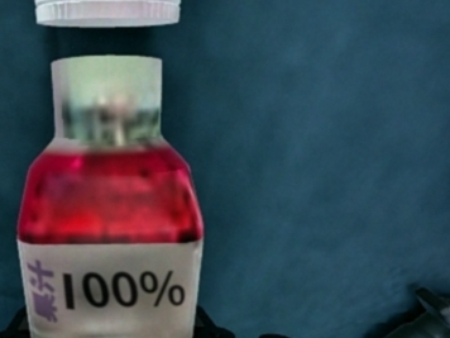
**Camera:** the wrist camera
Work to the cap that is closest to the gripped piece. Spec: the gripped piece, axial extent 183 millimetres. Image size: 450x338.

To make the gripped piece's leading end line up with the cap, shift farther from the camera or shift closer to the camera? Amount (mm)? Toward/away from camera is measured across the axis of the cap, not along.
Can't tell exactly from this view: probably between 14.0 mm closer and 9.0 mm farther. A closer look or another angle would help.
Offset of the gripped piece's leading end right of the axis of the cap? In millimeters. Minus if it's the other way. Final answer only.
-0.3
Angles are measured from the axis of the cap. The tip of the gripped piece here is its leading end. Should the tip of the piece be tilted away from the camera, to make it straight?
No
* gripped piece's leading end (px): [106, 62]
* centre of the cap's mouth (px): [107, 22]
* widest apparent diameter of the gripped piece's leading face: 110 px
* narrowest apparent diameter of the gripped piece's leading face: 12 px
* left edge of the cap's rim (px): [45, 22]
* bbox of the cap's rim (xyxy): [44, 17, 170, 25]
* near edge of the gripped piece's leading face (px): [106, 55]
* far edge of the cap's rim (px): [107, 25]
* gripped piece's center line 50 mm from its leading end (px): [108, 216]
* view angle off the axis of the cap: 86.9 deg
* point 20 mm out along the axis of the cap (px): [106, 99]
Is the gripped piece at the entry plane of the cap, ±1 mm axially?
no
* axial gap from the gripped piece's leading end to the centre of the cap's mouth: 9.8 mm
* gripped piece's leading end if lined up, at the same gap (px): [107, 62]
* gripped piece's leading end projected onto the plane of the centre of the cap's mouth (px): [106, 22]
